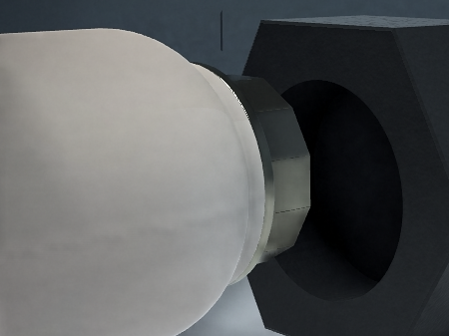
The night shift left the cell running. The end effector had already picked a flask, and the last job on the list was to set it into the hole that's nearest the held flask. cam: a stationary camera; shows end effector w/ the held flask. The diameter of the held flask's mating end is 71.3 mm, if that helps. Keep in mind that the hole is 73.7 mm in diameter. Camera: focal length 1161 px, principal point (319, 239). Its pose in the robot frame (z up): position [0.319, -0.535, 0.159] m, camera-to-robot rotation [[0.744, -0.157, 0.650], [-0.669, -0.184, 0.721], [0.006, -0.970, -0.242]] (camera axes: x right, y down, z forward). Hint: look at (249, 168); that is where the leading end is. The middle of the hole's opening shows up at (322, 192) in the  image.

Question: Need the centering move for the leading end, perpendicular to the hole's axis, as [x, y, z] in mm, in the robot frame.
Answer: [0.0, 0.6, -11.8]
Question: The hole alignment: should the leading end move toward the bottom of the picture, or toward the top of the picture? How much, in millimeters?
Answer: 11.3 mm down
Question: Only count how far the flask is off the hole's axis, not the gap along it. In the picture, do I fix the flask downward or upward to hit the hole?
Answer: Fix it downward in the picture.
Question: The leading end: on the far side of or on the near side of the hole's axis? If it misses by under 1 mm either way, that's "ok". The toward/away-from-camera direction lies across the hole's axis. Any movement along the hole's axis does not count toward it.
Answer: near side
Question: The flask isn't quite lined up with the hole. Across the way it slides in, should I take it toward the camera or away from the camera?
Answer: away
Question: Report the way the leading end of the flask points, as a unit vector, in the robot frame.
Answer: [1.00, 0.00, 0.01]
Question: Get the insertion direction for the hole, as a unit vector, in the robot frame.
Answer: [1.00, 0.00, 0.00]
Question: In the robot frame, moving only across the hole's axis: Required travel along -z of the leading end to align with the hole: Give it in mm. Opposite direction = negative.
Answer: 11.8
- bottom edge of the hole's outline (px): (340, 301)
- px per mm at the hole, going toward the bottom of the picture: 3.0
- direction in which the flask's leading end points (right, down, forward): [0.74, -0.17, 0.65]
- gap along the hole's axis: 31.2 mm
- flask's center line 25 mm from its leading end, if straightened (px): (182, 178)
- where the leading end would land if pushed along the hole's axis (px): (323, 157)
